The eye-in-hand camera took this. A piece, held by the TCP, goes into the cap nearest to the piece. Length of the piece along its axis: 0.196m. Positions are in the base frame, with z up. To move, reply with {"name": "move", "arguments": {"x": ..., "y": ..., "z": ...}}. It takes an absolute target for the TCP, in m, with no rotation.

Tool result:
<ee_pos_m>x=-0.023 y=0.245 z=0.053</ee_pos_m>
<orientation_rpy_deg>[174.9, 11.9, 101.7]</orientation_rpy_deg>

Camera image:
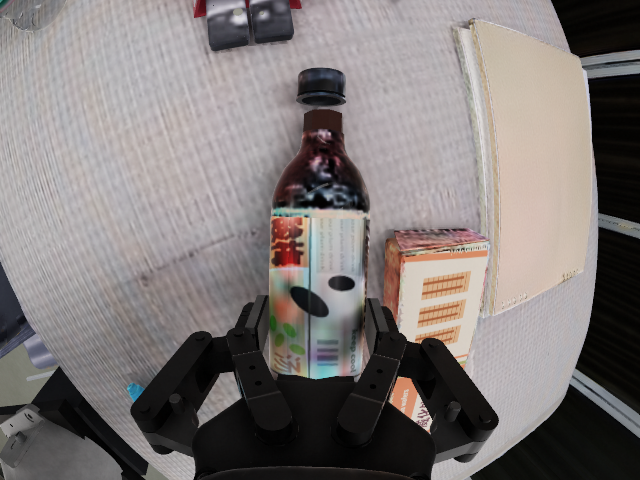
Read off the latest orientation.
[174.9, 11.9, 101.7]

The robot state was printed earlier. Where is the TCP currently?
x=-0.023 y=0.245 z=0.053
